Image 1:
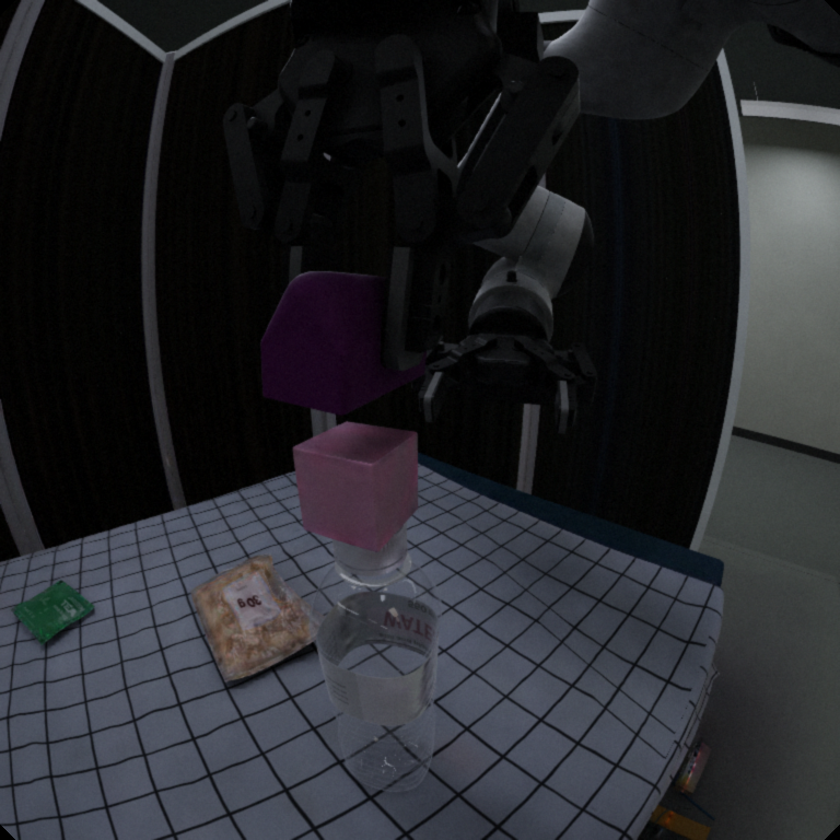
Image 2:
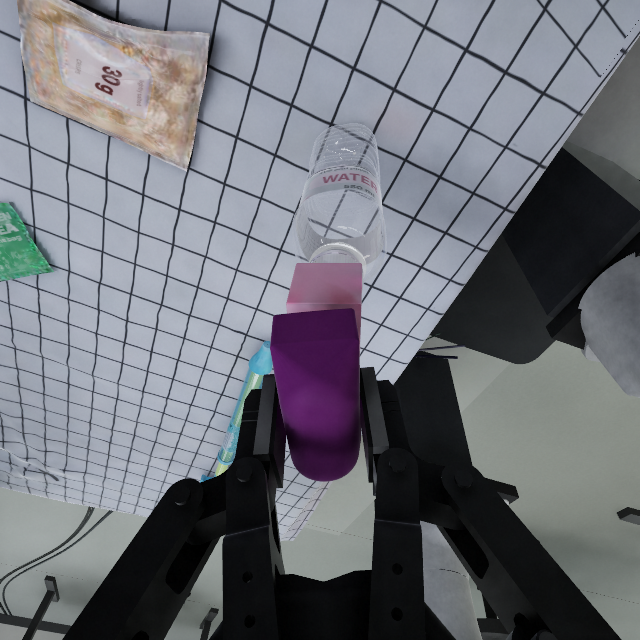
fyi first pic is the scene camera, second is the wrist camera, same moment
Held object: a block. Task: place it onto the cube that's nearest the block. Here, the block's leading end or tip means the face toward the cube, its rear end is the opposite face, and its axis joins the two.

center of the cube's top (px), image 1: [357, 438]
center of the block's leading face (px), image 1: [352, 383]
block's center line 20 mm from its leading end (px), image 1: [355, 327]
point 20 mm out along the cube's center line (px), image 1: [354, 385]
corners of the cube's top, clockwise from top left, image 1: [290, 447], [345, 420], [419, 430], [373, 464]
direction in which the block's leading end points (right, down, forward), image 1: [-0.09, 0.94, 0.34]
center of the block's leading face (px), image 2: [319, 366]
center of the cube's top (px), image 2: [324, 334]
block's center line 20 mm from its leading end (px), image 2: [320, 405]
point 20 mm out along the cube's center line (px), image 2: [321, 365]
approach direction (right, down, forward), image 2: [0.08, -0.64, 0.76]
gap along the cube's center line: 21 mm
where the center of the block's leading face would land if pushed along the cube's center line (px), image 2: [323, 334]
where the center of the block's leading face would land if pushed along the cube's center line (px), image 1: [355, 438]
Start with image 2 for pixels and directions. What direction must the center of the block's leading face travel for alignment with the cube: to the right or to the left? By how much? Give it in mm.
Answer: 1 mm right
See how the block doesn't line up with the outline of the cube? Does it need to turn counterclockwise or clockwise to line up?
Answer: clockwise
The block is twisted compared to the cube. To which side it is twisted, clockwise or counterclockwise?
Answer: Counterclockwise
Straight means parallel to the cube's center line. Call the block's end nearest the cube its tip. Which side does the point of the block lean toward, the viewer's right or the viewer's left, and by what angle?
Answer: The viewer's left, 6°
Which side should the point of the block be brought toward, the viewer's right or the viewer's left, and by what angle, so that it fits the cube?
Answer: The viewer's right, 6°
